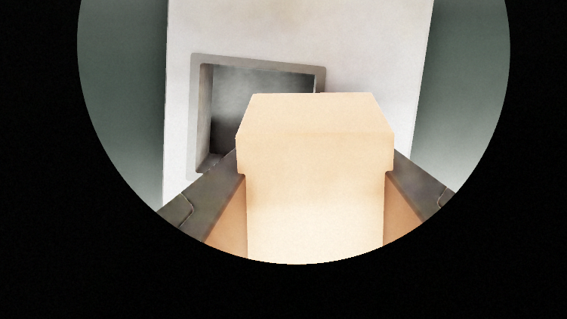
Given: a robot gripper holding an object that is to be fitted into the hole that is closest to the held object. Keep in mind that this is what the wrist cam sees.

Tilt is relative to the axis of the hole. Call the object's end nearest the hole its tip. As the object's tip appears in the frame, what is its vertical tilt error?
Tip tilted up
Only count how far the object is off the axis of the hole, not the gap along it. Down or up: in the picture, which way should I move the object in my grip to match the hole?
up
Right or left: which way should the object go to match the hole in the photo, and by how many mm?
Left, 18 mm
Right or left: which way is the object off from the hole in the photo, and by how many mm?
Right, 18 mm
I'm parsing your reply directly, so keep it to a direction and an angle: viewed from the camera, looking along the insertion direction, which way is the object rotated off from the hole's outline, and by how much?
counterclockwise 6.4°
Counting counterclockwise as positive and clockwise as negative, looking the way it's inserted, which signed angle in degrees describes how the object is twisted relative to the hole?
6.4°
